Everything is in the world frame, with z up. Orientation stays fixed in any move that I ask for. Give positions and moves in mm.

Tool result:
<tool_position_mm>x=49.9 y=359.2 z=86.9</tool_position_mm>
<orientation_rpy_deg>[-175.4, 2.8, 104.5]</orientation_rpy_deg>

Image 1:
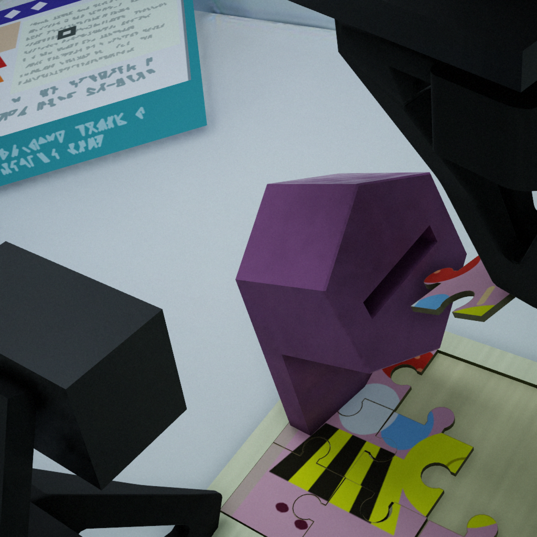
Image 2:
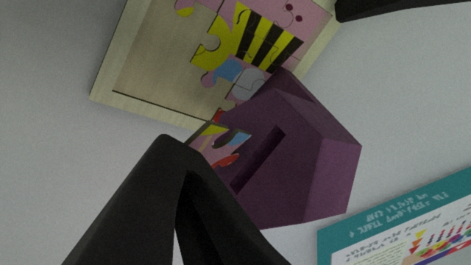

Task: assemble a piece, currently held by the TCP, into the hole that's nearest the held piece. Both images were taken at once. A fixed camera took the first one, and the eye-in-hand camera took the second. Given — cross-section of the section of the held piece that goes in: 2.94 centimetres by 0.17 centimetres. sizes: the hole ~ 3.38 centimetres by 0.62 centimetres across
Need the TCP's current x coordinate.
49.9
